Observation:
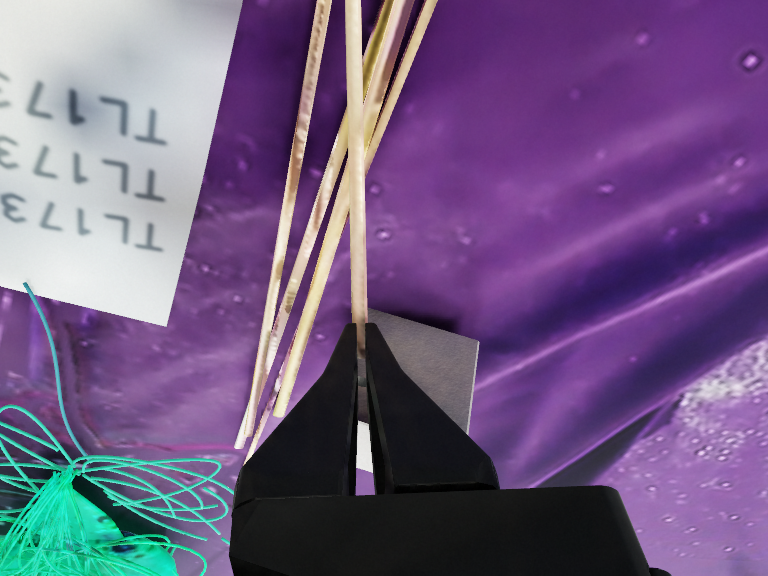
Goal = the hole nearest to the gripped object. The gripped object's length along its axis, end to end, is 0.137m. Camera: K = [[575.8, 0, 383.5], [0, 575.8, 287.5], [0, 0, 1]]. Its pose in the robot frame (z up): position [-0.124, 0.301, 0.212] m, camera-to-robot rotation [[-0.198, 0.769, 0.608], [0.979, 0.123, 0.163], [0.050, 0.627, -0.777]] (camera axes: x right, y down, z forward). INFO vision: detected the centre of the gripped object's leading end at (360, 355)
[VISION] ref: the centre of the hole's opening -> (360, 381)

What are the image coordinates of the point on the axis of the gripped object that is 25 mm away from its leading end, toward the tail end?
(359, 292)
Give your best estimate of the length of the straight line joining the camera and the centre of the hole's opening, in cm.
19.5 cm
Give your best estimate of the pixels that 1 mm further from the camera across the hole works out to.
2.2
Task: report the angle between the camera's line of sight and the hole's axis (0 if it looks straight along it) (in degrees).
43
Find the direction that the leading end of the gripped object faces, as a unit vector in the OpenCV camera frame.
[-0.01, 0.82, 0.57]
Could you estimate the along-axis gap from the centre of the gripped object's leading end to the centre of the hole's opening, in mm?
11.6
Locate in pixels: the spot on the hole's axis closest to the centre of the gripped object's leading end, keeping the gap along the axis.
(367, 357)
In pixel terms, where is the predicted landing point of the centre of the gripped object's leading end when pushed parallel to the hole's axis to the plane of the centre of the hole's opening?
(354, 380)
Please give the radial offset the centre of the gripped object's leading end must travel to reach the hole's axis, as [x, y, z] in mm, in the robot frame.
[0.0, 2.2, 0.3]
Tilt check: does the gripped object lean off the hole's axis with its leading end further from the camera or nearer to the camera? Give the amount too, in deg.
2° nearer
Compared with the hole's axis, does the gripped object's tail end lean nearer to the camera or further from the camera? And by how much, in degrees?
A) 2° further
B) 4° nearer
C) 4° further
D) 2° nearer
A
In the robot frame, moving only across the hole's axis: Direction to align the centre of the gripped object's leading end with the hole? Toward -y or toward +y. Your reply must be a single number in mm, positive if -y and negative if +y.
-2.2
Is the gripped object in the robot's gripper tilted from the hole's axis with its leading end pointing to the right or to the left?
right
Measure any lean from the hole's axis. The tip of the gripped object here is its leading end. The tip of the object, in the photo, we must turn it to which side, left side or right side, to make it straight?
left
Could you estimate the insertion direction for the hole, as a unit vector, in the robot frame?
[1.00, 0.00, 0.00]
